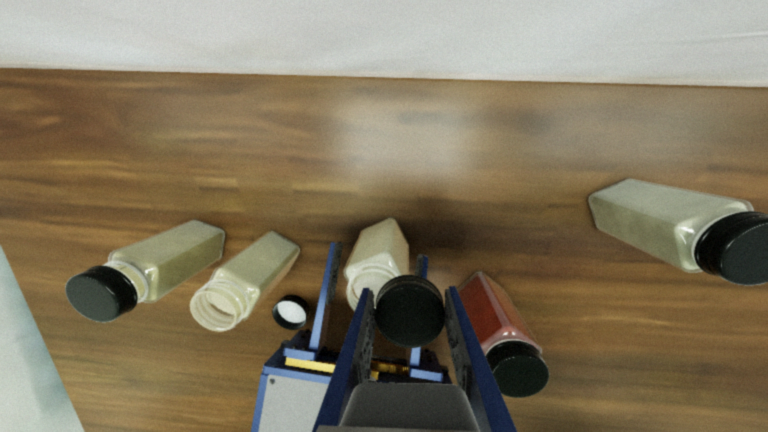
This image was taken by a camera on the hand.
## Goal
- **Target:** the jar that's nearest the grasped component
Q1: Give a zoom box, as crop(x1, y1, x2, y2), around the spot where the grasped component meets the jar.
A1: crop(320, 190, 560, 430)
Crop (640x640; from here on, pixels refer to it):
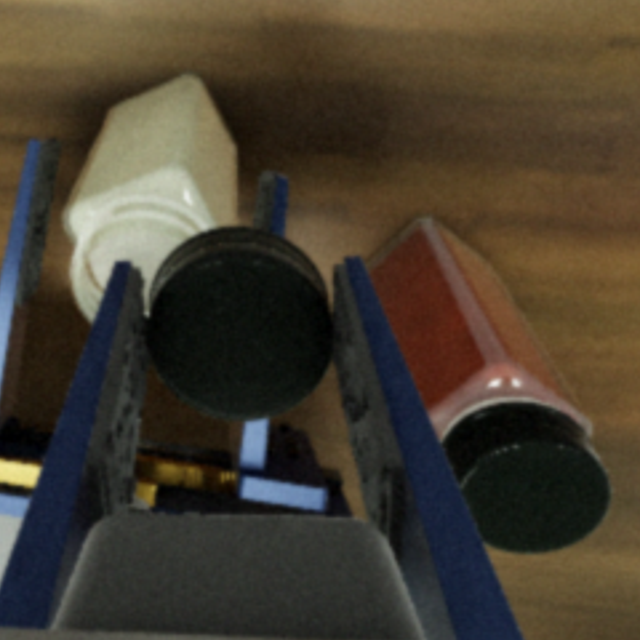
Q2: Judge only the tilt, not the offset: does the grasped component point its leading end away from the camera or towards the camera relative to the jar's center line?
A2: away
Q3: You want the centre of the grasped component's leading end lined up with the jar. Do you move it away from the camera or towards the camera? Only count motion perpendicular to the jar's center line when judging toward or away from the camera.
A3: away
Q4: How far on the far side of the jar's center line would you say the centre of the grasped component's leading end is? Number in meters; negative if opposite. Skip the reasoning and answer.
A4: -0.005
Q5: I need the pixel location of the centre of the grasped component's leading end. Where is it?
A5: (238, 308)
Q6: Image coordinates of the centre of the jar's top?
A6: (141, 289)
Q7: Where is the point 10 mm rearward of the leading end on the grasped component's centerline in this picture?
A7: (239, 334)
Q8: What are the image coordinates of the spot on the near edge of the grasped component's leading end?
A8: (247, 225)
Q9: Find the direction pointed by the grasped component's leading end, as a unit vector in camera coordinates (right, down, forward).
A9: [0.08, -0.19, 0.98]
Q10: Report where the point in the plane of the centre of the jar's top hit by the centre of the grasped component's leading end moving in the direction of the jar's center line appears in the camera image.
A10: (237, 281)
